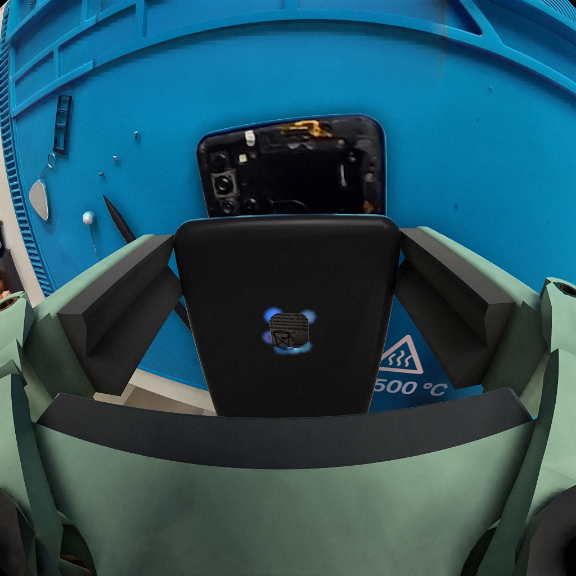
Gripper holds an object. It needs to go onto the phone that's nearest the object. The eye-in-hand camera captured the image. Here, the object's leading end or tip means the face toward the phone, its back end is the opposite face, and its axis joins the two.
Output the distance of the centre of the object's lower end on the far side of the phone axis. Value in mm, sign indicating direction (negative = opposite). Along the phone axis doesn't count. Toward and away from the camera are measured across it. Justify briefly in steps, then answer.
Leading end at [292, 400], phone at [299, 306]
Gap along the axis ≈ 32.6 mm
Pushed straight on, it lands at [305, 349]
Its miss has a component of 40.6 px further from the camera
Scale that way ≈ 1.51 px/mm
Offset = 40.6 / 1.51 = 26.9 mm
=> 26.9

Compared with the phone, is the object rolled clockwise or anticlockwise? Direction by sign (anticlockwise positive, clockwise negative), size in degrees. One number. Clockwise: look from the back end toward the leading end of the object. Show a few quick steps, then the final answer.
Across its leading end, its midline runs from [212, 398] to [372, 395]
Matched to the phone, that would run from [213, 401] to [373, 392]
So it's rolled about 4° clockwise
=> -4

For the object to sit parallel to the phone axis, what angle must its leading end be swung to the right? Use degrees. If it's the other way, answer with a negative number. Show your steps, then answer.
Leading end at [292, 400]
10 mm back along its center line: [292, 417]
If it were straight, that would be at [287, 418]
The difference has a component of 4.3 px to the right
At about 2.39 px/mm, that's 4.3 / 2.39 = 1.8 mm
Its back end leans asin(1.8 / 10) = 10° that way, so its leading end points to the left
=> 10

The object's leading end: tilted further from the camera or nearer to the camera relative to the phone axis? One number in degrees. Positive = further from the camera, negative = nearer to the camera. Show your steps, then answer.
If it were straight, the object would be seen about 57° from end-on
It's seen about 49° from end-on
Its back end leans 57 - 49 = 8° nearer to the camera, so its leading end points further from the camera
=> 8

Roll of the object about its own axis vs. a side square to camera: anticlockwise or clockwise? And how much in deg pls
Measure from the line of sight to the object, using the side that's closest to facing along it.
Anticlockwise, 1 degree
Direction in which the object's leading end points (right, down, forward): [0.01, -0.44, 0.90]
